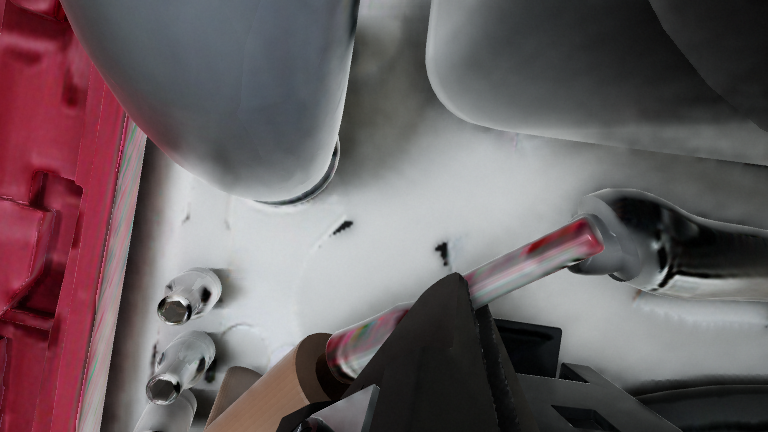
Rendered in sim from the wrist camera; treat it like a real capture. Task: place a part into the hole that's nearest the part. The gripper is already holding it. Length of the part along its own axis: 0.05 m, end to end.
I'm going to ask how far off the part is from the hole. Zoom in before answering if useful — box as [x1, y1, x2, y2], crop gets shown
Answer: [250, 112, 570, 432]
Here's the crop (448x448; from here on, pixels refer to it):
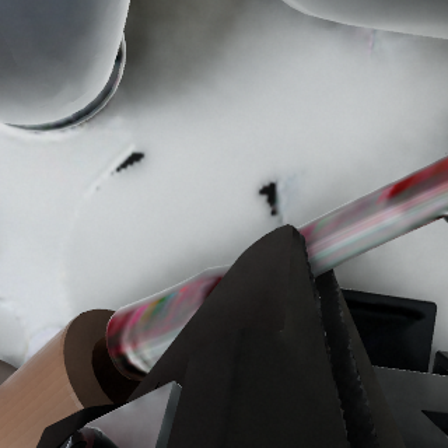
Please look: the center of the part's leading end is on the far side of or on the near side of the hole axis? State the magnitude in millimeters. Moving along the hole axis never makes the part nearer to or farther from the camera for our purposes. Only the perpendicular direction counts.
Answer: Far side, 1 mm
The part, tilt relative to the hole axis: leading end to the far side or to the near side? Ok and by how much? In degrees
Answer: 0°
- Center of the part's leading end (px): (126, 347)
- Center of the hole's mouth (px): (125, 373)
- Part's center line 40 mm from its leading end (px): (400, 218)
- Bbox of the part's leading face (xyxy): [100, 312, 151, 383]
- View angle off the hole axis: 50°
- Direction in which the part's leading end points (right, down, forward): [-0.76, 0.46, 0.45]
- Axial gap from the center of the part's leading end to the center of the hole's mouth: 2 mm
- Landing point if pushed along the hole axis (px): (116, 356)
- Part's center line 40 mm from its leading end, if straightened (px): (354, 153)
